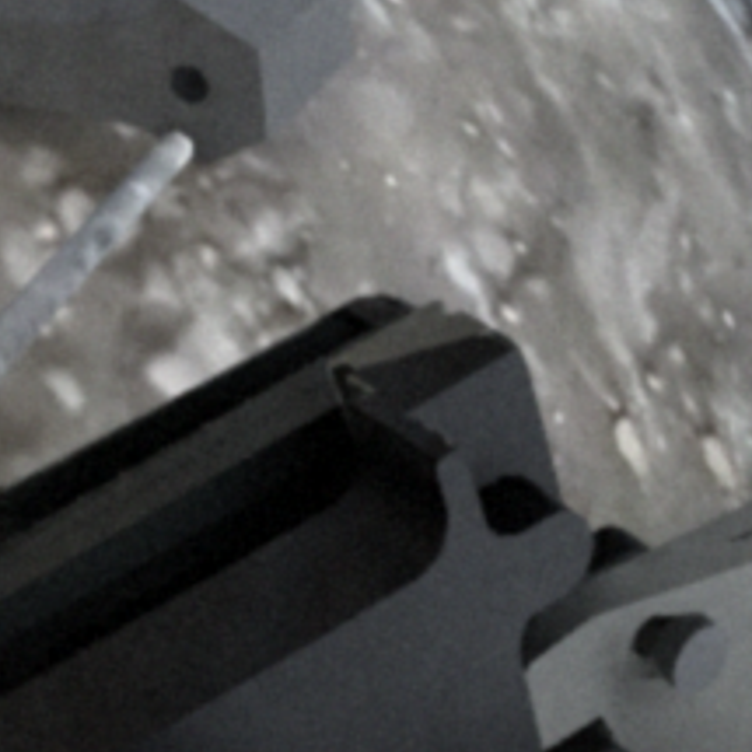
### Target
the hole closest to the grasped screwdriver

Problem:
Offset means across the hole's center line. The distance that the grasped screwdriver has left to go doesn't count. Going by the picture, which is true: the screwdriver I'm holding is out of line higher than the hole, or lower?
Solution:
lower
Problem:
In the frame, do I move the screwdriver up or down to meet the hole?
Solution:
up
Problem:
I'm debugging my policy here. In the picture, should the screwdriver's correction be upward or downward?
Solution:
Upward
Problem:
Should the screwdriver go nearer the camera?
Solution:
Yes
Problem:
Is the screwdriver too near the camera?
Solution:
No
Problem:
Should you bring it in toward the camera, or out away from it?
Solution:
In toward the camera
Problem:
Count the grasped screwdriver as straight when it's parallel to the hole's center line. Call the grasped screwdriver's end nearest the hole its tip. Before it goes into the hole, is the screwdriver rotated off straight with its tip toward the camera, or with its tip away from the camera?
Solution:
It's rotated with its tip away from the camera.
